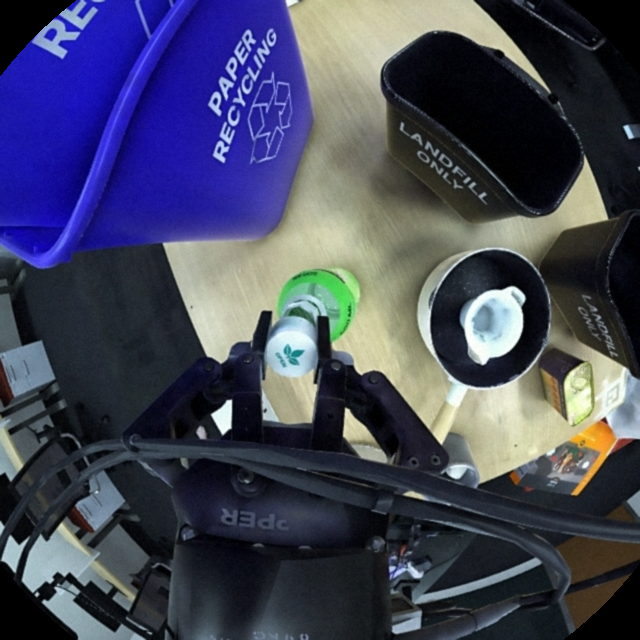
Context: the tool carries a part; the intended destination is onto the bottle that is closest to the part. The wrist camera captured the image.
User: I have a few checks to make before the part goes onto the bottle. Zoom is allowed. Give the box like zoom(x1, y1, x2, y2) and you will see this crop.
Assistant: zoom(240, 280, 350, 390)
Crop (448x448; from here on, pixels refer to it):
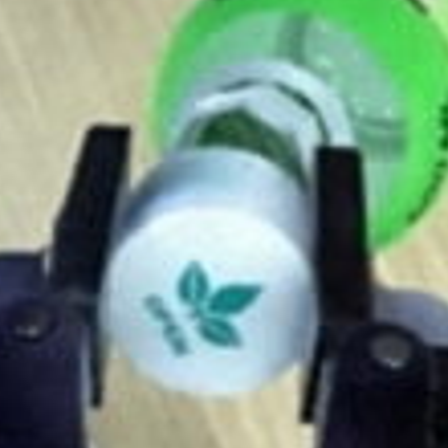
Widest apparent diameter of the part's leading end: 196 px
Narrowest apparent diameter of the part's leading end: 175 px
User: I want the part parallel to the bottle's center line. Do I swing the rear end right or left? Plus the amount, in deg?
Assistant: Left, 12°
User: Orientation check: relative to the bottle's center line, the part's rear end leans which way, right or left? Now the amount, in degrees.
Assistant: Right, 12°
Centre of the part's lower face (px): [216, 238]
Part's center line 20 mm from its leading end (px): [211, 305]
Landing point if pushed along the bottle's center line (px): [230, 224]
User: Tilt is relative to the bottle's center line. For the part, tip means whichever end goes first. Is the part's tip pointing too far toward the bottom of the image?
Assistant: No
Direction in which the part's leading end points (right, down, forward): [-0.05, -0.39, 0.92]
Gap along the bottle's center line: 8.3 mm
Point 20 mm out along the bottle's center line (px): [195, 203]
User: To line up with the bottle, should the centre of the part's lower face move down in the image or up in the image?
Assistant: Up
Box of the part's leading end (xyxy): [119, 147, 314, 322]
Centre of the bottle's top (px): [232, 174]
